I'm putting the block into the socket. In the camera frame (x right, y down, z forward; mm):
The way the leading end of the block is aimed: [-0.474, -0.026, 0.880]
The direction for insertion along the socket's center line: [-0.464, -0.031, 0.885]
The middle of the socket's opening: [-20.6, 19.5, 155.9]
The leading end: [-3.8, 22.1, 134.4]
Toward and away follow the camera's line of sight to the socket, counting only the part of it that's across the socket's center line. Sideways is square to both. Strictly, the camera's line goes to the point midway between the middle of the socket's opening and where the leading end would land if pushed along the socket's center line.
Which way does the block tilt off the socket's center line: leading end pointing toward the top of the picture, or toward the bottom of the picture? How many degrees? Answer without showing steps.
0.5° down
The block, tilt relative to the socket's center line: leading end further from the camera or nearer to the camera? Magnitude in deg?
0.5° nearer
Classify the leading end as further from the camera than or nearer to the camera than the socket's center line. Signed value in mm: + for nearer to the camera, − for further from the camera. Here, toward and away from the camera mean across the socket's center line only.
-5.2
